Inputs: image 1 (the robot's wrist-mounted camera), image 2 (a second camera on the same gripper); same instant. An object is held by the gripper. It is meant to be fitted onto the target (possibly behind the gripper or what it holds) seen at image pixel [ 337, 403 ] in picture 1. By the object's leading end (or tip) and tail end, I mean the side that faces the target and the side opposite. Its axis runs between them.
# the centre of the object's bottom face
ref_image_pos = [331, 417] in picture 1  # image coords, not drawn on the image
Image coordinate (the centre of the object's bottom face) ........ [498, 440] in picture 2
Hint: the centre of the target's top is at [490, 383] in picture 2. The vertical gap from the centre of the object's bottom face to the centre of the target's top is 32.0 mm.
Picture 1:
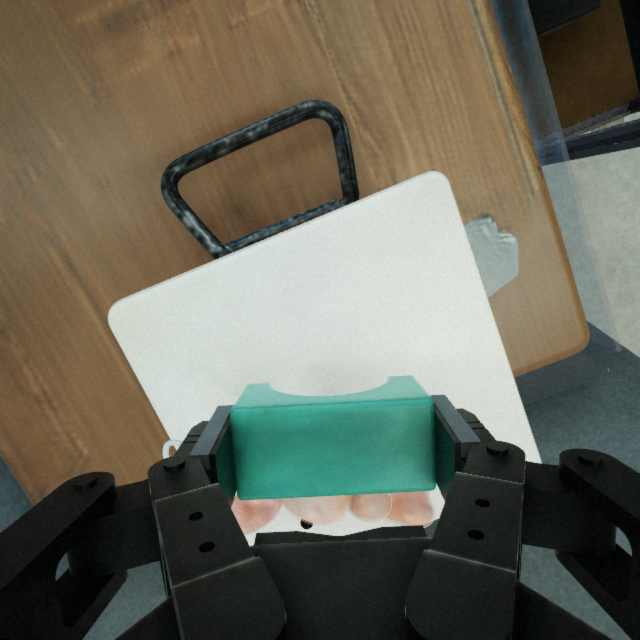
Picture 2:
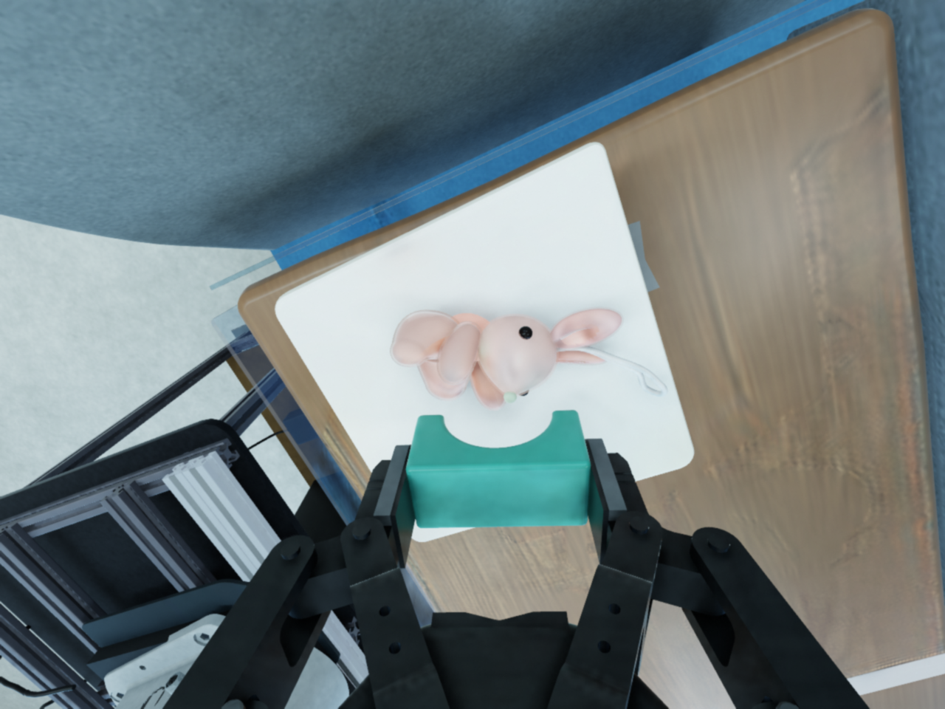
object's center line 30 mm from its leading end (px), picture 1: [334, 451]
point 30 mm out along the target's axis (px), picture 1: [340, 437]
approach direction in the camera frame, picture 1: [-0.01, -0.23, 0.97]
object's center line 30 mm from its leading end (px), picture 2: [499, 499]
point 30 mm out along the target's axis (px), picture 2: [489, 418]
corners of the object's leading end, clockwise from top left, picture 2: [417, 413], [577, 407], [575, 466], [427, 470]
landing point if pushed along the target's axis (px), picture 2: [498, 400]
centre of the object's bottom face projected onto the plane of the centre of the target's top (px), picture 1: [328, 384]

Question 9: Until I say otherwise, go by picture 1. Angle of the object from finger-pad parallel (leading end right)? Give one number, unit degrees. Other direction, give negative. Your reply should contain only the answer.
0

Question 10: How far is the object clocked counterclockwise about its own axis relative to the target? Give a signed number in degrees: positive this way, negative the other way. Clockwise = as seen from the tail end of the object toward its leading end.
-19

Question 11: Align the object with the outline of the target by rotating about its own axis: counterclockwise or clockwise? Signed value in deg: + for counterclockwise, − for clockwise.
19

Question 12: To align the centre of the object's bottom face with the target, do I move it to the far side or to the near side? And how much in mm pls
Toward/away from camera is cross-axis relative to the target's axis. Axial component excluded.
far side, 9 mm

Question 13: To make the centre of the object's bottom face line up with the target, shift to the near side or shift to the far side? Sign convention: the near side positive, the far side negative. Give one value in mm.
-9

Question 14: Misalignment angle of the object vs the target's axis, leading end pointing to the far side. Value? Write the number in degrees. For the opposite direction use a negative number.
7

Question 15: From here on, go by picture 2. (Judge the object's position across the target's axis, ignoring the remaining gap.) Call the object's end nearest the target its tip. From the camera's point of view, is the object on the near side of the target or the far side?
The far side.

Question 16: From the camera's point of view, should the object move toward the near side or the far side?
Toward the near side.
